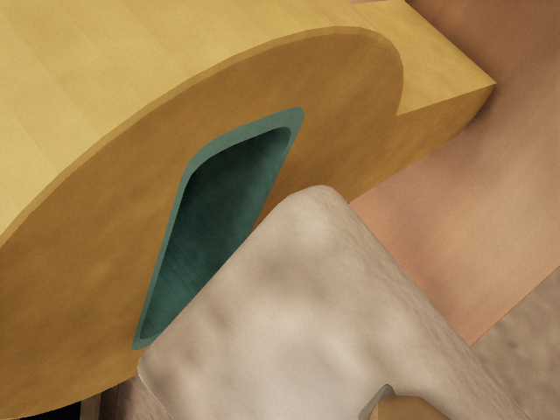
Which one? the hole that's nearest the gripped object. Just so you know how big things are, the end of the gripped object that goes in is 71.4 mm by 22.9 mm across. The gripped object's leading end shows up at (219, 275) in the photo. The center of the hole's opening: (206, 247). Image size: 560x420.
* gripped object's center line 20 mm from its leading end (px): (272, 340)
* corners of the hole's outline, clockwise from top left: (194, 160), (300, 118), (214, 301), (133, 347)
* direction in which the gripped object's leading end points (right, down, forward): [-0.64, -0.75, 0.20]
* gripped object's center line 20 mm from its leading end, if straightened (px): (271, 339)

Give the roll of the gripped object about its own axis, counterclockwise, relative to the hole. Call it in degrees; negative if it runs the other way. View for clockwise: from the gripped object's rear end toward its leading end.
-19

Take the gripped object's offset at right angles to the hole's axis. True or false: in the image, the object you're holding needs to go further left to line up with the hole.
False

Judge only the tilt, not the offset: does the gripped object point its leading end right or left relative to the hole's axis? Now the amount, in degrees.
0°
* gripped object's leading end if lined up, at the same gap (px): (223, 268)

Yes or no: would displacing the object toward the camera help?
Yes
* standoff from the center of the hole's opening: 7 mm

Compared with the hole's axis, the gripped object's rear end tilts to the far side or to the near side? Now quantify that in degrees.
7° to the far side

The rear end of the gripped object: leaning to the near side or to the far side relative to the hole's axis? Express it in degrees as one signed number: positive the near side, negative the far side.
-7
